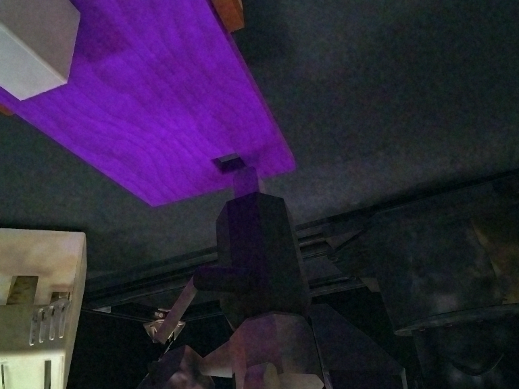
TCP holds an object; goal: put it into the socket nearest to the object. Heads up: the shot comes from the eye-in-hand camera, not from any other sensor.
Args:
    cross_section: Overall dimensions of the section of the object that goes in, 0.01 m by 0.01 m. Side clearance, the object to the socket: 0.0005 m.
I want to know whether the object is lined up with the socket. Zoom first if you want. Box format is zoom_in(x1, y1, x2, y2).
zoom_in(180, 120, 320, 260)
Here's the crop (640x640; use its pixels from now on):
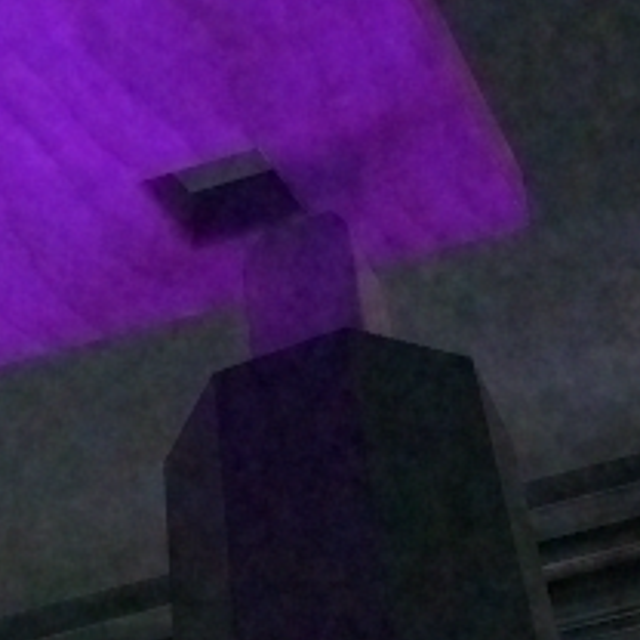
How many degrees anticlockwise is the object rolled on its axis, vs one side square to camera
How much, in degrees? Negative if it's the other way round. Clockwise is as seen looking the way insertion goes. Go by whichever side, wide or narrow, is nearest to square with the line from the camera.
+15
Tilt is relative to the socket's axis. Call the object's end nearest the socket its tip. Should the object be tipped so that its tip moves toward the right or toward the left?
Its tip should move toward the right.
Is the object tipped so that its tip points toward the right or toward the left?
Its tip points toward the left.
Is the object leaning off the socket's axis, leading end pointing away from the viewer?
Yes
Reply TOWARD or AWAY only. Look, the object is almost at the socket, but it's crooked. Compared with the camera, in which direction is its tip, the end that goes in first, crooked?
AWAY
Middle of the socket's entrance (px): (223,201)
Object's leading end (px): (309,248)
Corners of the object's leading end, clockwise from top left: (250,232), (335,201), (366,263), (284,292)
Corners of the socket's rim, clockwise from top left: (137,185), (258,151), (305,215), (191,246)
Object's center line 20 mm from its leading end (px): (333,412)
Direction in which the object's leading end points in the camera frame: [-0.12, -0.71, 0.70]
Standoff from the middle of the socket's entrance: 6.0 mm
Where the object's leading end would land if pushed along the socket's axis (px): (304,192)
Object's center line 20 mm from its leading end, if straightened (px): (328,450)
